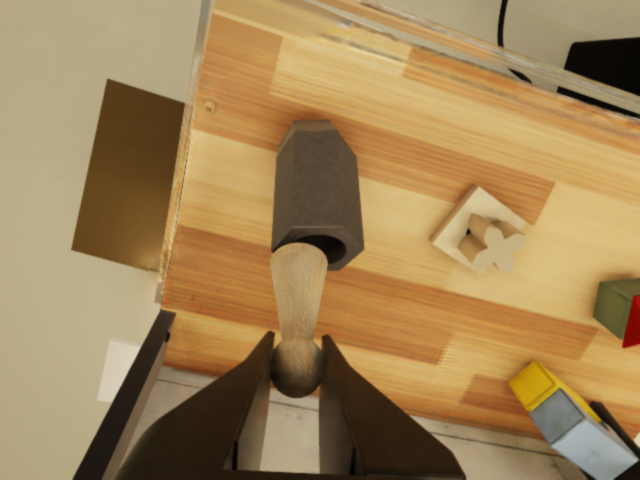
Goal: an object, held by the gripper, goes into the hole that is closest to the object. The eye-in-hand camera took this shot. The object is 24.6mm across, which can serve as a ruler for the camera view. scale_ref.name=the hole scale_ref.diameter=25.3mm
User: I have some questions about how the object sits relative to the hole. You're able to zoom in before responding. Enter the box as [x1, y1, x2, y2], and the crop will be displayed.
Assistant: [180, 190, 470, 480]
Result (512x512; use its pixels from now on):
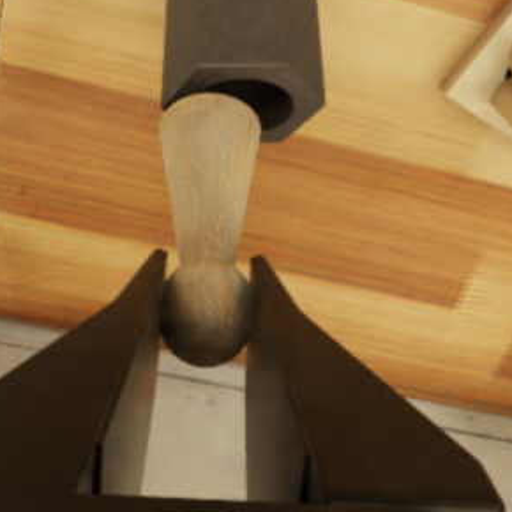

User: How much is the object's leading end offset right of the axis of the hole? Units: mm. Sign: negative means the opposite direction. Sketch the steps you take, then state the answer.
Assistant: Leading end at (210, 128), hole at (243, 107)
Gap along the axis ≈ 6.4 mm
Pushed straight in, it lands at (210, 106)
Its miss has a component of 32.8 px left
Scale that way ≈ 4.01 px/mm
Offset = 32.8 / 4.01 = 8.2 mm
So: -8.2

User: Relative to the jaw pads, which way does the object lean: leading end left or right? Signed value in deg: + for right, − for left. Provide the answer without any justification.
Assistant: -2

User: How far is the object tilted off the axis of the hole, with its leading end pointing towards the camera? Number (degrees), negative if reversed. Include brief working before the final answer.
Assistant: If it were straight, the object would be seen about 59° from end-on
It's seen about 45° from end-on
Its back end leans 59 - 45 = 14° closer to the camera, so its leading end points farther from the camera
So: -14
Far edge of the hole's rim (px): (242, 133)
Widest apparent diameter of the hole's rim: 101 px
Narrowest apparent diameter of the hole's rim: 55 px
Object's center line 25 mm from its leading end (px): (208, 208)
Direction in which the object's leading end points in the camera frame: [-0.02, -0.67, 0.74]
